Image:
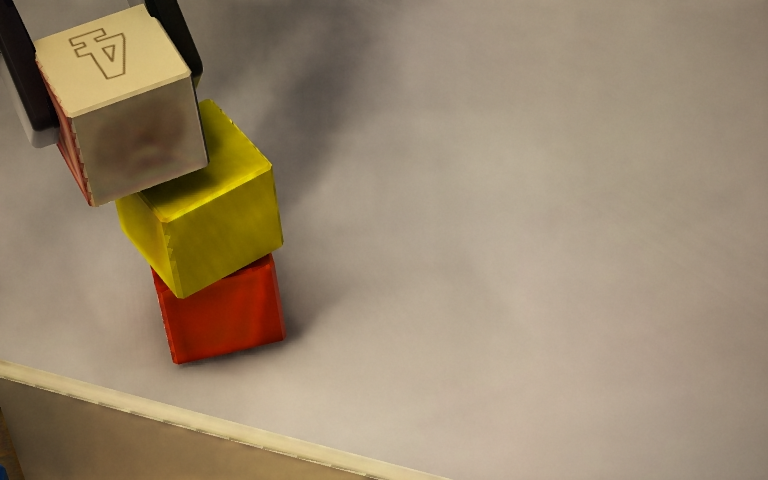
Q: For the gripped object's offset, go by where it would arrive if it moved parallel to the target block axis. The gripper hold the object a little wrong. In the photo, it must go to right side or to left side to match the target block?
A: Right side
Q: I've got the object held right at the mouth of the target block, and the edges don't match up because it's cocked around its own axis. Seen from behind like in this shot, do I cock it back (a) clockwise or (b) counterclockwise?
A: b
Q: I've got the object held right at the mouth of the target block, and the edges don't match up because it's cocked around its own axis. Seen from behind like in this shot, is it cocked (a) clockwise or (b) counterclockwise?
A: a
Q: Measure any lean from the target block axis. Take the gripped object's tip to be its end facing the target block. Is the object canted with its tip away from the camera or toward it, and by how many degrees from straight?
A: Tip toward the camera, 2°
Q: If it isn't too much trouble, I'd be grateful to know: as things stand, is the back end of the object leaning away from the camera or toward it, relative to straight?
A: Away
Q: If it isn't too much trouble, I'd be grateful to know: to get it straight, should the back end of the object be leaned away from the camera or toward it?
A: Toward
